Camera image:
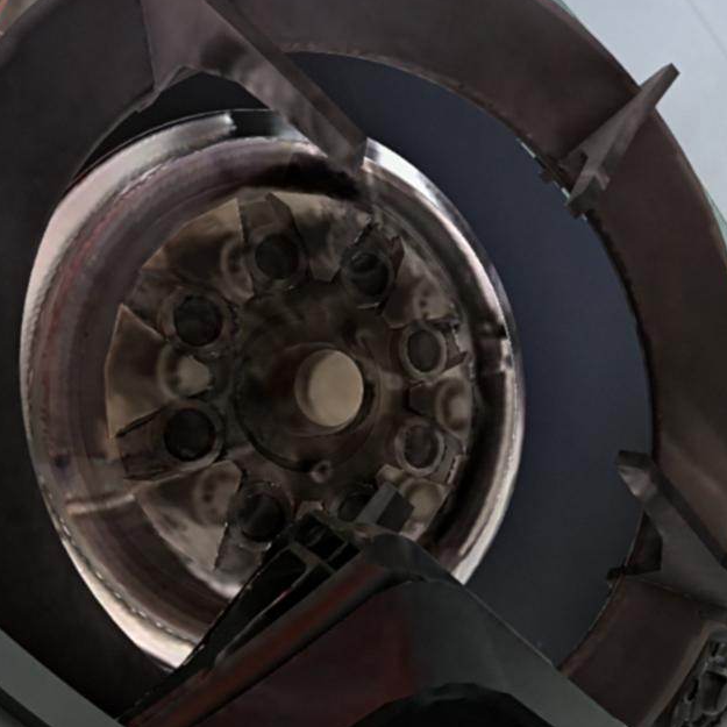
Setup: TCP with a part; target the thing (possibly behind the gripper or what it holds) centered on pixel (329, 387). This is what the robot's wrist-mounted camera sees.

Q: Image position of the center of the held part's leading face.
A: (406, 366)

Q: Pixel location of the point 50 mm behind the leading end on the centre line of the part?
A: (528, 312)

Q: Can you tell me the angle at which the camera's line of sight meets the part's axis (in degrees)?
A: 34.8°

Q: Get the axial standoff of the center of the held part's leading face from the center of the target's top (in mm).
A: 43.5 mm

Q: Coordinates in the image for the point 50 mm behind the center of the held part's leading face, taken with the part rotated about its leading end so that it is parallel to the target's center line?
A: (538, 346)

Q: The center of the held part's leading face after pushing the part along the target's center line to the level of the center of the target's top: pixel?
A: (333, 377)

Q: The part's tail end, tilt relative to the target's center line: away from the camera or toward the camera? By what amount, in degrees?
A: toward, 1.4°

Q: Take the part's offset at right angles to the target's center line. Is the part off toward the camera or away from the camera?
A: away from the camera

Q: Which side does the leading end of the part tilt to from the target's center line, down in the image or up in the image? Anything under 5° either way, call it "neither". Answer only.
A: down
